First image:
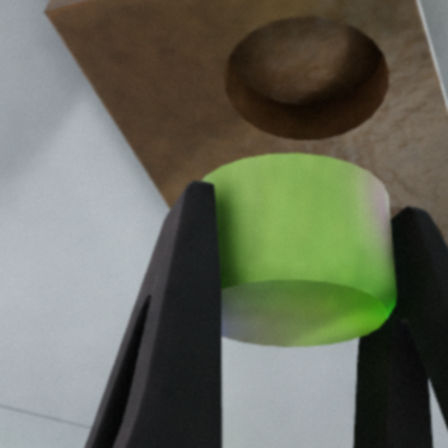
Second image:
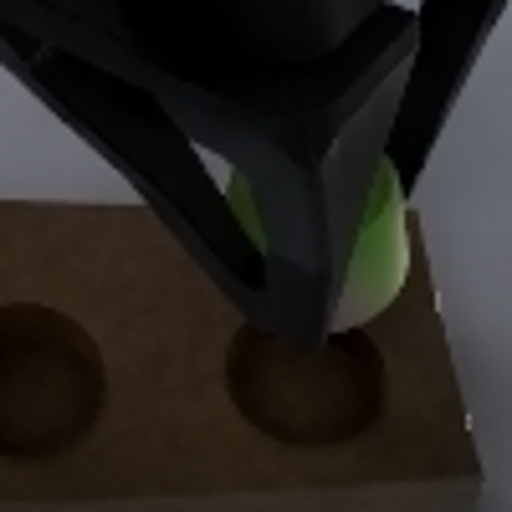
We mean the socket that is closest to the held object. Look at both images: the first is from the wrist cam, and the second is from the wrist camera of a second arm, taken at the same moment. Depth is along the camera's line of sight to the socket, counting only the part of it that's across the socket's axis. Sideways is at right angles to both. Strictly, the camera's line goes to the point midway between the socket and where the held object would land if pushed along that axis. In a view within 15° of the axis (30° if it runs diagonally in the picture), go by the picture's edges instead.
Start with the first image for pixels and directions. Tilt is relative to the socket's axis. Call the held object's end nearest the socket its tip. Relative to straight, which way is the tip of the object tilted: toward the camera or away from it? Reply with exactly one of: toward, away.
toward
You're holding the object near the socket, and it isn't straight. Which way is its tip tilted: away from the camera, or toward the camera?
toward
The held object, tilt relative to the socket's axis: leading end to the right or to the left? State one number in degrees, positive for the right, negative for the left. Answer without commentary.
0
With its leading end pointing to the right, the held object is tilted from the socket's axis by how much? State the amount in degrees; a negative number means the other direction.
0
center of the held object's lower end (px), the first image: x=290, y=203
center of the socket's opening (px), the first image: x=306, y=82
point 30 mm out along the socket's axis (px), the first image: x=308, y=213
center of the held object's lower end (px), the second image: x=320, y=260
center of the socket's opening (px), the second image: x=305, y=372
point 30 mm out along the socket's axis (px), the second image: x=318, y=266
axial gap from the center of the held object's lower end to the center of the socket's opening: 28 mm
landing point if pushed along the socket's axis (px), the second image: x=308, y=360
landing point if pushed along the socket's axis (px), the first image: x=291, y=81
